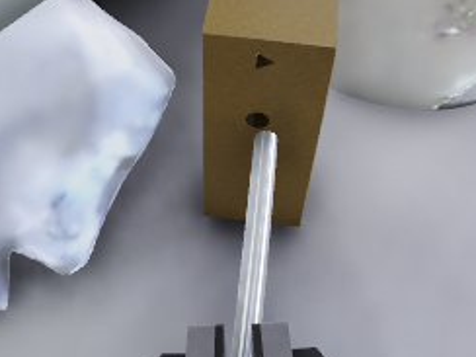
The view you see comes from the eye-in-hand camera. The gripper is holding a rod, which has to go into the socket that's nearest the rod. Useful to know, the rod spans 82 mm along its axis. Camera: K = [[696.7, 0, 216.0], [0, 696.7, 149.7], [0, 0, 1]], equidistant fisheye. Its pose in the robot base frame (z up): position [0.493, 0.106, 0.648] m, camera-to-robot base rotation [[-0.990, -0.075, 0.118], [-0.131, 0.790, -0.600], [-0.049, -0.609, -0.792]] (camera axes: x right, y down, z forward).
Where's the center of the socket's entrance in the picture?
(257, 120)

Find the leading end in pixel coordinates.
(266, 138)

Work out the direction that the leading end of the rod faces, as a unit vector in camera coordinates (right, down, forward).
[0.11, -0.79, 0.60]

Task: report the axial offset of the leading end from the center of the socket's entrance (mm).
7.2 mm

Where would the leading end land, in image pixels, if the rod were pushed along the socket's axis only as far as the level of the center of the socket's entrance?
(268, 116)

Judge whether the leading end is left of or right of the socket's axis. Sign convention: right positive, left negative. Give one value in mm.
2.7

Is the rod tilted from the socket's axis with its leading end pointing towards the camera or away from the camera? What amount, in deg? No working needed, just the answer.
0°

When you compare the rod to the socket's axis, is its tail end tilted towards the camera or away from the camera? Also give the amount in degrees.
0°

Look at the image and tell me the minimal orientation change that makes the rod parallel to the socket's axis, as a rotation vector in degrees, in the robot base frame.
[0, 0, -1]

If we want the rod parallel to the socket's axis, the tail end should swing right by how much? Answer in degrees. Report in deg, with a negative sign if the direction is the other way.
-1

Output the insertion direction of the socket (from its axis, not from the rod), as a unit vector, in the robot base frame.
[0.00, -1.00, 0.00]
